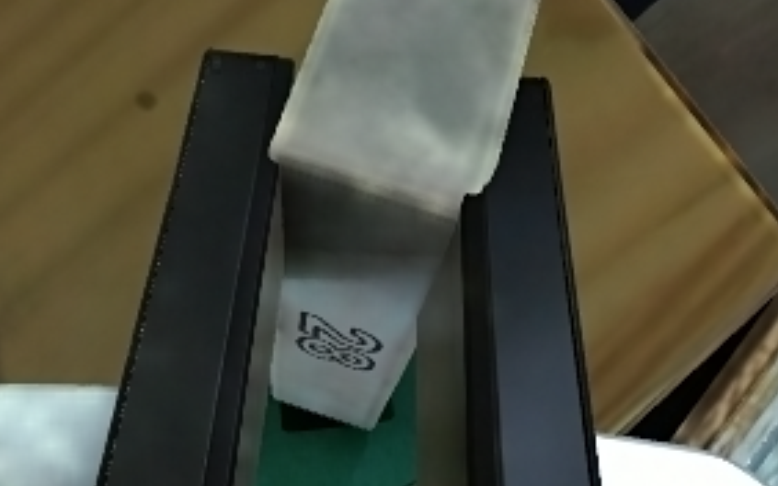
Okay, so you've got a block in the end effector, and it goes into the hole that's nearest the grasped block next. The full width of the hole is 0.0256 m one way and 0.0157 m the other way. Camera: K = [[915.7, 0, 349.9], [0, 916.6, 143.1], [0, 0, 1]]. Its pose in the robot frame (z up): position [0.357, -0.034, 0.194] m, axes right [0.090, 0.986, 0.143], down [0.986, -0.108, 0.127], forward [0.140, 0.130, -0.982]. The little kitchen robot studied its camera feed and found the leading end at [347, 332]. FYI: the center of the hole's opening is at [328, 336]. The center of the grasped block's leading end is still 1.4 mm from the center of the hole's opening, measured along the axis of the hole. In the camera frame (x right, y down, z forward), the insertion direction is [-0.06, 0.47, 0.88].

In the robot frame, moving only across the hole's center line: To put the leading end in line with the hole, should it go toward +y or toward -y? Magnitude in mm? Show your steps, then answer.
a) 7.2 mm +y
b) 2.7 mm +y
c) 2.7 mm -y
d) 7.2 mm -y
Move to the right ≈ -2.6 mm, along [0.26, 0.95, 0.19]
Move further from the camera ≈ -0.7 mm, along [-0.77, 0.32, -0.55]
y: -2.6 × 0.95 + -0.7 × 0.32 = -2.7 mm
Answer: c
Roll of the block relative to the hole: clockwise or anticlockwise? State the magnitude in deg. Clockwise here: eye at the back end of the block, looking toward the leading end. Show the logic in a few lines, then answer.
Across its leading end, its midline runs from [298, 316] to [396, 348]
Matched to the hole, that would run from [296, 337] to [398, 327]
So it's rolled about 24° clockwise
Answer: 24° clockwise
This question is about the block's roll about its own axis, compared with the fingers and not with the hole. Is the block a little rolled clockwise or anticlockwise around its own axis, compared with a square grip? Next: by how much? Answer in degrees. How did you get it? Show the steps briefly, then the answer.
Across its leading end, its midline runs from [298, 316] to [396, 348]
Square in the fingers, that would run from [296, 326] to [398, 337]
So it's rolled about 12° clockwise
Answer: 12° clockwise
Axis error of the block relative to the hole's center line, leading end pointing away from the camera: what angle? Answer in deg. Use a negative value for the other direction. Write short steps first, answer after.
If it were straight, the block would be seen about 17° from end-on
It's seen about 16° from end-on
Its back end leans 17 - 16 = 1° nearer to the camera, so its leading end points further from the camera
Answer: 1
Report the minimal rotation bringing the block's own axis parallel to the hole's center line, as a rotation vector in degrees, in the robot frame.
[0, -1, 0]
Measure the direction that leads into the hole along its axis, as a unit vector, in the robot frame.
[0.58, 0.00, -0.81]
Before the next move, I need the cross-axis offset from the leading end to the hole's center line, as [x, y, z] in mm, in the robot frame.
[-0.1, -2.7, -0.1]
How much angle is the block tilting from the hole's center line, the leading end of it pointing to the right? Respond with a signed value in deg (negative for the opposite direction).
-1
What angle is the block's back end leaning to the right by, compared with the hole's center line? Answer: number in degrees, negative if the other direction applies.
1
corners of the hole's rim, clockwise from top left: [267, 258], [370, 248], [395, 420], [282, 433]
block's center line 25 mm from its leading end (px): [362, 274]
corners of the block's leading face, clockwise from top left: [324, 240], [419, 270], [372, 432], [270, 398]
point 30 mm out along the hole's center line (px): [339, 262]
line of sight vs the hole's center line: 16°
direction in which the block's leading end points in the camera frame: [-0.07, 0.46, 0.89]
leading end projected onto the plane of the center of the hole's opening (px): [347, 335]
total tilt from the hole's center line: 1°
